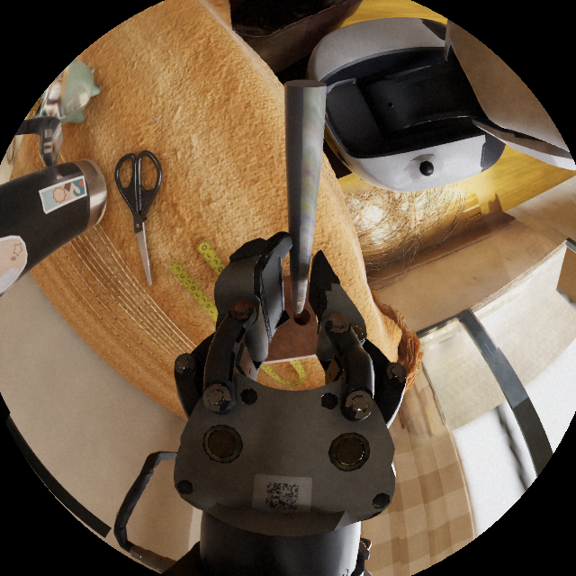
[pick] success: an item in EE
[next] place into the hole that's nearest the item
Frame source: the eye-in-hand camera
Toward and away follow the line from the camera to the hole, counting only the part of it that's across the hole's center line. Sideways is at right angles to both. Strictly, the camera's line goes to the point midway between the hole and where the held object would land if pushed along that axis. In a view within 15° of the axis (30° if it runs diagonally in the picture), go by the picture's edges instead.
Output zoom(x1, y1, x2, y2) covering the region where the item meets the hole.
zoom(250, 260, 350, 360)
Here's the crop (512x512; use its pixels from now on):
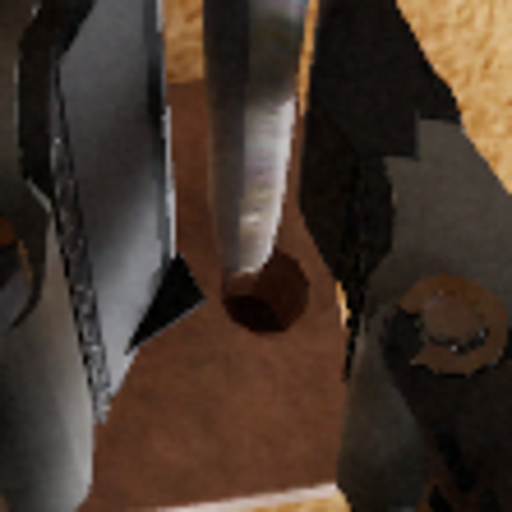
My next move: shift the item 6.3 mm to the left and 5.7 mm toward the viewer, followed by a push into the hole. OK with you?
No. That move goes the wrong way. Swing the item's tail end 5 degrees to the right, pivoting on its leading end. Shift the item 6.3 mm to the right and 5.7 mm toward the viewer. Then guide it straight in.
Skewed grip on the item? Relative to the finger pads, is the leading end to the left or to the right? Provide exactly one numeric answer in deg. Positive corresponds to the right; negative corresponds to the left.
-1
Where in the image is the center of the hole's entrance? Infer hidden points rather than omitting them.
(264, 289)
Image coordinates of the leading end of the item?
(243, 247)
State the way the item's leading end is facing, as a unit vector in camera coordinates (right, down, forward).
[0.03, 0.40, 0.92]
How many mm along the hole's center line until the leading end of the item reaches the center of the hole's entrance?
Hard to tell at this size: about 0 to 5 mm. A closer look would help.
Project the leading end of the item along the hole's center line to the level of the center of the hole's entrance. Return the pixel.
(243, 248)
